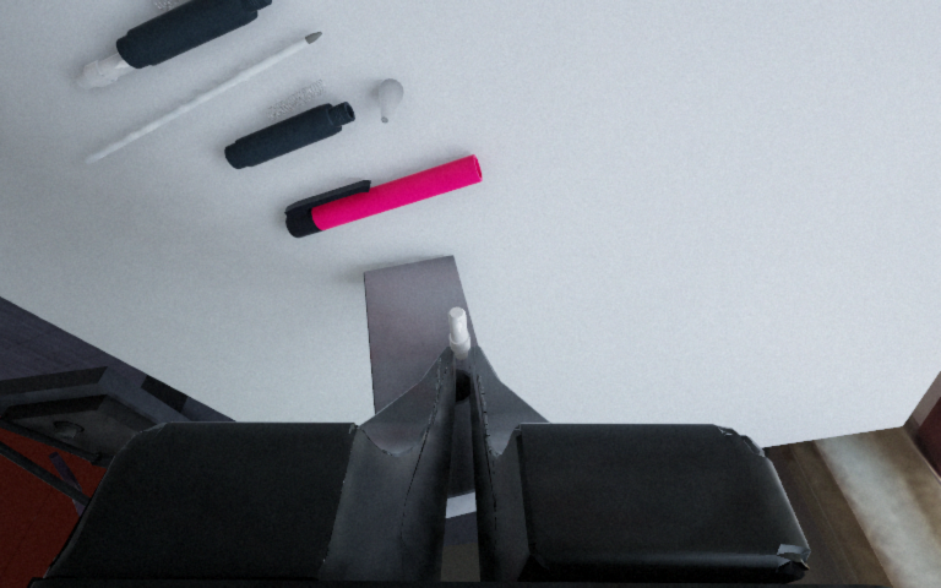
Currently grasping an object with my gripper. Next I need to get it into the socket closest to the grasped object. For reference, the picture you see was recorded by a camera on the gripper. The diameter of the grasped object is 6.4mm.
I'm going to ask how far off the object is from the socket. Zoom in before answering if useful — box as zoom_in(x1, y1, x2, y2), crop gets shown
zoom_in(390, 300, 530, 440)
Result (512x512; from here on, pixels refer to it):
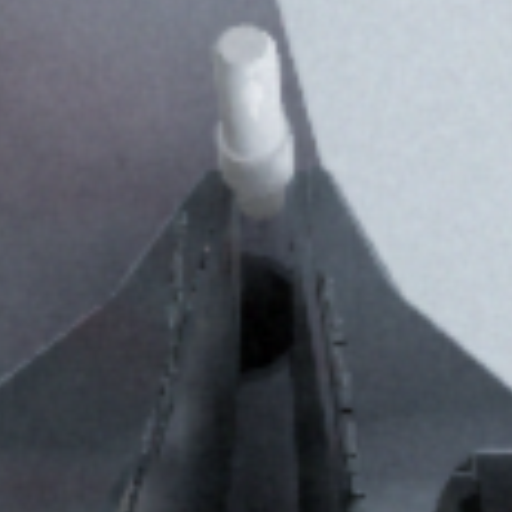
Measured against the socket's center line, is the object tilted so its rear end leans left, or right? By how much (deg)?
right, 0.2 degrees
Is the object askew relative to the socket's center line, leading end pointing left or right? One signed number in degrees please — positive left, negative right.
0.2
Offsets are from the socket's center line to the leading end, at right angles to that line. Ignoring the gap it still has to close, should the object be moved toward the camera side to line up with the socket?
Yes
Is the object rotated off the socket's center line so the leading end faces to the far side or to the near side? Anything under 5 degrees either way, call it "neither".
neither
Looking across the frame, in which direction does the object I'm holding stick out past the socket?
To the right.
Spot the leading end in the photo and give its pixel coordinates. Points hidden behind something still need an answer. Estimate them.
[260, 198]
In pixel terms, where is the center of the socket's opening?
[241, 316]
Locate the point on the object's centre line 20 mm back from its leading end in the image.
[245, 60]
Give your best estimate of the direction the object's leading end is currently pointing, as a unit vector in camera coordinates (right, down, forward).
[0.05, 0.65, 0.76]
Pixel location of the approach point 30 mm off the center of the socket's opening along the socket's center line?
[213, 132]
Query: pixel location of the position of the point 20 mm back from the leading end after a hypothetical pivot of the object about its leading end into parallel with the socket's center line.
[244, 59]
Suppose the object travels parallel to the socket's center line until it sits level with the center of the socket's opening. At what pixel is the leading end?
[271, 288]
